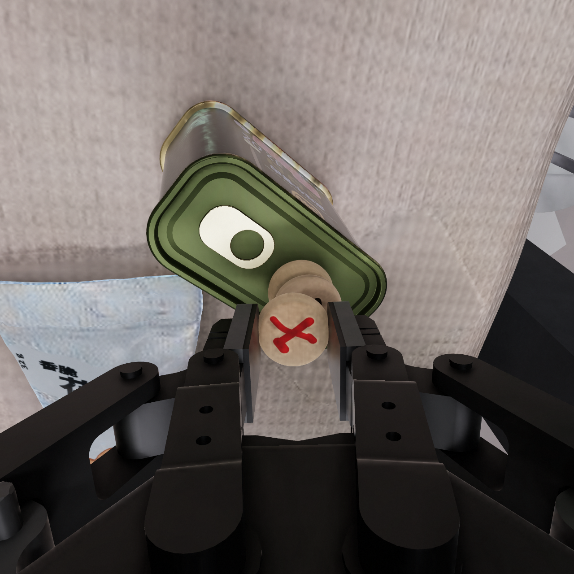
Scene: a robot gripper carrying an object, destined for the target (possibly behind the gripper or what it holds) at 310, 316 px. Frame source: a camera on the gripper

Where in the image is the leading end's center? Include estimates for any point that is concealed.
[293, 323]

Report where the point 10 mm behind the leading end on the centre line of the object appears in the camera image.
[293, 335]

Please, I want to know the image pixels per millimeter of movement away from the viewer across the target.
2.3

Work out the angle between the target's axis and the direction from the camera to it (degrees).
37°

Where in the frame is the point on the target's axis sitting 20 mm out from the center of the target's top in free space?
[323, 351]

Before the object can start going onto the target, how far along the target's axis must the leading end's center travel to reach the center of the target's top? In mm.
3.4 mm

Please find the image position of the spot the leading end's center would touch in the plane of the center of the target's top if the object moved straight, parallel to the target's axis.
[291, 318]

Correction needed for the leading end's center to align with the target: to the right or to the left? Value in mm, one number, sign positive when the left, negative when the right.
-6.7

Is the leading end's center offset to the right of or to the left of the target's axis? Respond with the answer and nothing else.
left

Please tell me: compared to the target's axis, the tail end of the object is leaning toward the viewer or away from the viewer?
toward

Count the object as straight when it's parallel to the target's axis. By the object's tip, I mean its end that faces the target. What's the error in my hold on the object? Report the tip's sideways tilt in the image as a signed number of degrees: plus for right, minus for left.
5°

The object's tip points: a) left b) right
b
